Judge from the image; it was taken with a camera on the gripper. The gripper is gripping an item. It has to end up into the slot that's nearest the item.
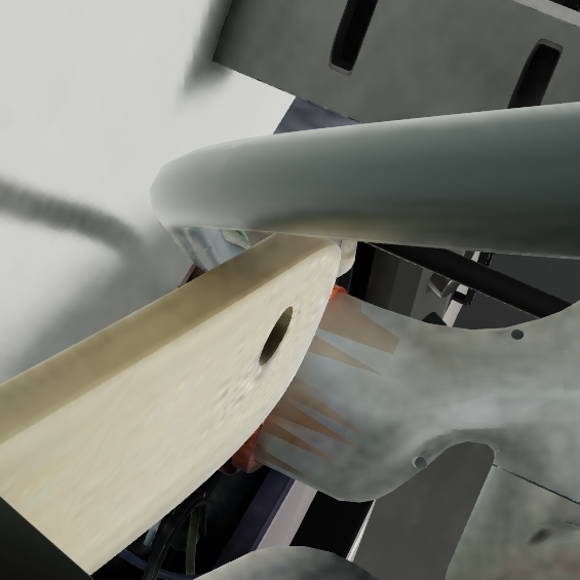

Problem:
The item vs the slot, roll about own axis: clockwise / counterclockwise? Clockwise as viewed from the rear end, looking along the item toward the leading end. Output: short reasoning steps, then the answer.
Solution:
Across its leading end, its midline runs from [280, 299] to [321, 321]
Matched to the slot, that would run from [280, 300] to [322, 320]
So it's rolled about 2° clockwise
So: clockwise
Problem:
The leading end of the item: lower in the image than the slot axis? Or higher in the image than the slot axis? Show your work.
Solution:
Leading end at [301, 310], slot at [529, 92]
Gap along the axis ≈ 223.4 mm
Pushed straight in, it lands at [531, 82]
Its miss has a component of 9.8 px toward the top of the picture
Scale that way ≈ 3.58 px/mm
Offset = 9.8 / 3.58 = 2.7 mm
So: higher
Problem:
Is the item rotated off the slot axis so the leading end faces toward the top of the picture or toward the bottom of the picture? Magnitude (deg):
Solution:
down, 2°
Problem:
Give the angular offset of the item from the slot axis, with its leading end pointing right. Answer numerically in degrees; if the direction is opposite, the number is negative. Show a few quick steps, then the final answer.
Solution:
Leading end at [301, 310]
50 mm back along its center line: [97, 448]
If it were straight, that would be at [139, 471]
The difference has a component of 42.5 px left
At about 10.47 px/mm, that's 42.5 / 10.47 = 4.1 mm
Its rear end leans asin(4.1 / 50) = 5° that way, so its leading end points right
So: 5
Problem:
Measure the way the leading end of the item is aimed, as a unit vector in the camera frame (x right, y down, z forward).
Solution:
[0.35, -0.20, 0.91]
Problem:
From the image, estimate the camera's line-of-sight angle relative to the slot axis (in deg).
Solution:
10°
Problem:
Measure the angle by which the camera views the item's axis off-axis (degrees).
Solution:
26°
